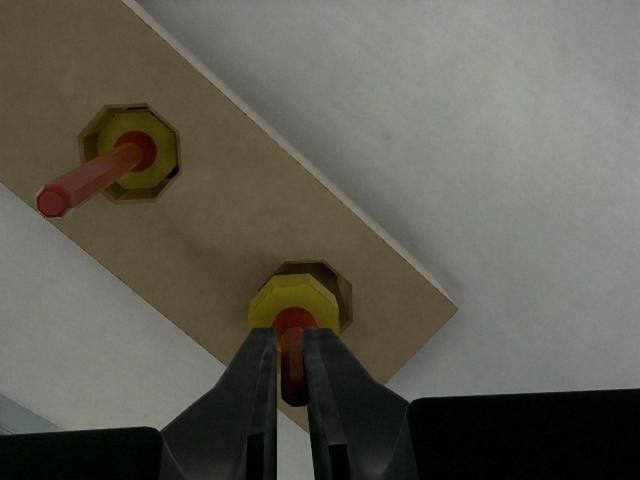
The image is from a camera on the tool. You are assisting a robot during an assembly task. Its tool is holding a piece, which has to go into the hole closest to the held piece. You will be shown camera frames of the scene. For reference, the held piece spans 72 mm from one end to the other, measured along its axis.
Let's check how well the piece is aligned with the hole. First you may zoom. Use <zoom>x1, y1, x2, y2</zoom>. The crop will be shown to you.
<zoom>210, 230, 410, 430</zoom>
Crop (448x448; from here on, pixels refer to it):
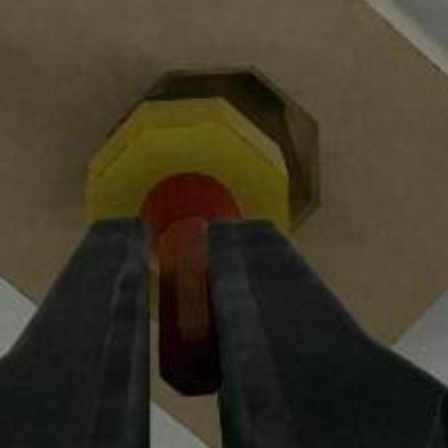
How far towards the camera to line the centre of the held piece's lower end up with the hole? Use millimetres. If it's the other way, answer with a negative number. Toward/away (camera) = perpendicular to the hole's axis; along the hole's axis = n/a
-3.1
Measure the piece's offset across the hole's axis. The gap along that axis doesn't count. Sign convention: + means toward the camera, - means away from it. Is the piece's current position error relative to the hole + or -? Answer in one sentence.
The error is +.
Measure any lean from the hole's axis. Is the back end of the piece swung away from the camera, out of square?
No
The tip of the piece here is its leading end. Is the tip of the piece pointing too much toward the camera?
No
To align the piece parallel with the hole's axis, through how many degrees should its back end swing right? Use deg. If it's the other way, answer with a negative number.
+1
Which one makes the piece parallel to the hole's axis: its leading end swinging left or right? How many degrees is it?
Left, 1 degree
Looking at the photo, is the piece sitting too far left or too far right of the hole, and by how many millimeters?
Too far left, 3.2 mm
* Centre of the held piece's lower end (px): x=186, y=155
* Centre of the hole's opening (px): x=214, y=170
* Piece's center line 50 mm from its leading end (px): x=192, y=283
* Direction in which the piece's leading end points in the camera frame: [-0.05, -0.16, 0.99]
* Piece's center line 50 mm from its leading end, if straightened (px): x=203, y=317
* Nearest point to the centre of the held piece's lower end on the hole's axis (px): x=215, y=175
